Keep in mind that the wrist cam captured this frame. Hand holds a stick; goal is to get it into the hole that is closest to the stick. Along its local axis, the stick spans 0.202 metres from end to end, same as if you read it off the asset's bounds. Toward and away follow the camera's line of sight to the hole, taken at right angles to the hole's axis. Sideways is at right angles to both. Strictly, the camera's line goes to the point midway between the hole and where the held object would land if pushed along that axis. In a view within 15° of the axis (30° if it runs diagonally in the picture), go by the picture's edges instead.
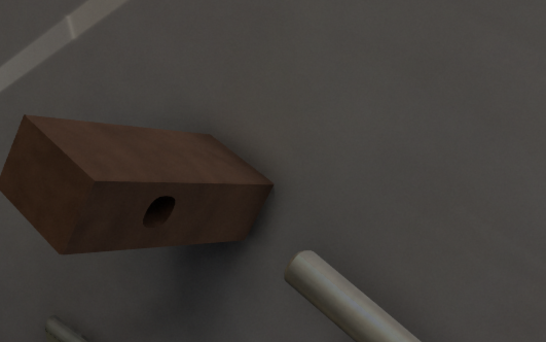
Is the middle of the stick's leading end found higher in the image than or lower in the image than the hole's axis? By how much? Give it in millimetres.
Higher, 9.3 mm
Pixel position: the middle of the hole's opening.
[159, 212]
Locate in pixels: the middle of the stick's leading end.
[295, 263]
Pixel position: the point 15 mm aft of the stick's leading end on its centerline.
[361, 317]
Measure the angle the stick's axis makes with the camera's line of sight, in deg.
66°
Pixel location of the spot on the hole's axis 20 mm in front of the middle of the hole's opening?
[227, 273]
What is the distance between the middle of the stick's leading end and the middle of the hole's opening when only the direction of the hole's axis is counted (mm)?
29.1 mm
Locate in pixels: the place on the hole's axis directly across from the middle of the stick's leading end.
[261, 305]
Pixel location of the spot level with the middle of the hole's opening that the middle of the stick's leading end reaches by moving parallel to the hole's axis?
[189, 174]
